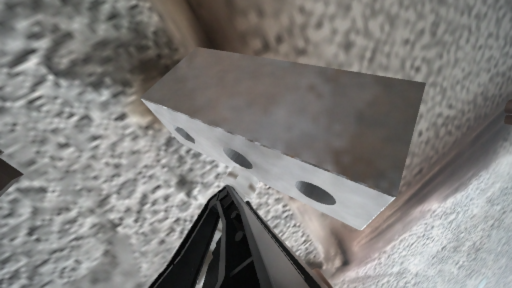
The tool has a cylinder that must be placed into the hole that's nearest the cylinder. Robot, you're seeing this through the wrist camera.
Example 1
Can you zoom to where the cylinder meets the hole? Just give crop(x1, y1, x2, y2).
crop(210, 110, 320, 220)
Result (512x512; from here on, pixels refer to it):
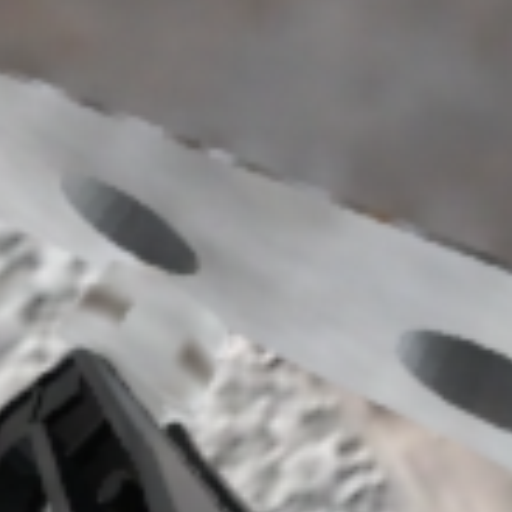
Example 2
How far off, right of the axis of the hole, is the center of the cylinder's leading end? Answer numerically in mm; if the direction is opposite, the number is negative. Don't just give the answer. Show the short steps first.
Leading end at (169, 299), hole at (128, 226)
Gap along the axis ≈ 5.6 mm
Pushed straight in, it lands at (194, 261)
Its miss has a component of 74.4 px right
Scale that way ≈ 8.22 px/mm
Offset = 74.4 / 8.22 = 9.1 mm
Answer: 9.1
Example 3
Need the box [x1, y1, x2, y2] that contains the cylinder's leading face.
[108, 257, 232, 340]
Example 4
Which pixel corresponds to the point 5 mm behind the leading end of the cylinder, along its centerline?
(147, 335)
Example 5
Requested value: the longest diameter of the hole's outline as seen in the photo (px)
166
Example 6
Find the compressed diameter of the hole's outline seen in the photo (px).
50
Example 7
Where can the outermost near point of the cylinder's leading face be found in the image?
(183, 285)
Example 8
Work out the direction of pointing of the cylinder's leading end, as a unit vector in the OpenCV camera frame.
[0.50, -0.77, 0.39]
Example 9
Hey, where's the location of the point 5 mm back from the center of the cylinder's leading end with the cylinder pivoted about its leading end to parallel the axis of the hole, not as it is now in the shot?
(146, 335)
